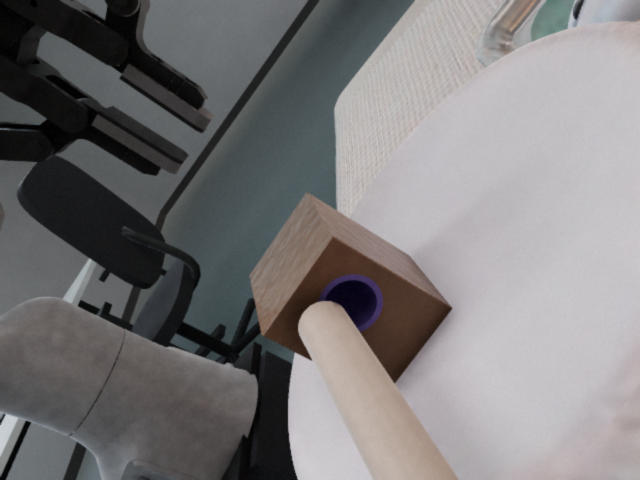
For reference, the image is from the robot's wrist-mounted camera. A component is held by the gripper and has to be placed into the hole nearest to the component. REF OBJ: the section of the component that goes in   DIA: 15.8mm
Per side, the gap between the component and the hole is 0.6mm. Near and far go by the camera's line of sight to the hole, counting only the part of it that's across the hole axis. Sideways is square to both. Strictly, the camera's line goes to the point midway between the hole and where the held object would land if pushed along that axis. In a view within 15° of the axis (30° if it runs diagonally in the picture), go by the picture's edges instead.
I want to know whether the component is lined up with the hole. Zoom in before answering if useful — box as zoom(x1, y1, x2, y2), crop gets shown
zoom(210, 240, 440, 470)
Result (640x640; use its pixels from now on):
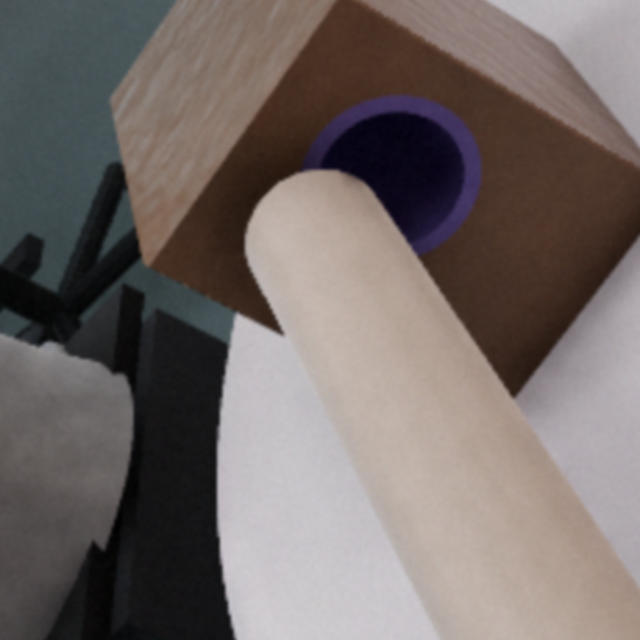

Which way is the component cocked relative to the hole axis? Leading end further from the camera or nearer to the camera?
nearer

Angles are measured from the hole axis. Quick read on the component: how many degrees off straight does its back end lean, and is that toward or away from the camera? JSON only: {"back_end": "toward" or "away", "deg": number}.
{"back_end": "away", "deg": 4}

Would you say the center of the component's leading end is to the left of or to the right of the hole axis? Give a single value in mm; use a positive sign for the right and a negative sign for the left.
-10

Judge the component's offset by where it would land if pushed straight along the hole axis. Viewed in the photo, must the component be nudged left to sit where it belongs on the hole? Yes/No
No

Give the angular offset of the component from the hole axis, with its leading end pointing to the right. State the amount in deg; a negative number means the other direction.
-5

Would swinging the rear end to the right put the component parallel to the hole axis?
no

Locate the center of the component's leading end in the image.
(309, 225)

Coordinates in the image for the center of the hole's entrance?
(390, 181)

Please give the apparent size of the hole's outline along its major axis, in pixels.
152 px

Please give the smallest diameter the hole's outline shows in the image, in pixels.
132 px

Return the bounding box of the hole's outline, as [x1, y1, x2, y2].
[316, 112, 464, 247]

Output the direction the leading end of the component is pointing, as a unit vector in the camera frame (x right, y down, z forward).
[-0.29, -0.38, 0.88]

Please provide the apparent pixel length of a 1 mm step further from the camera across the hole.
7.8

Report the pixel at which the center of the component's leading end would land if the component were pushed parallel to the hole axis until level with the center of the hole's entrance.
(304, 212)
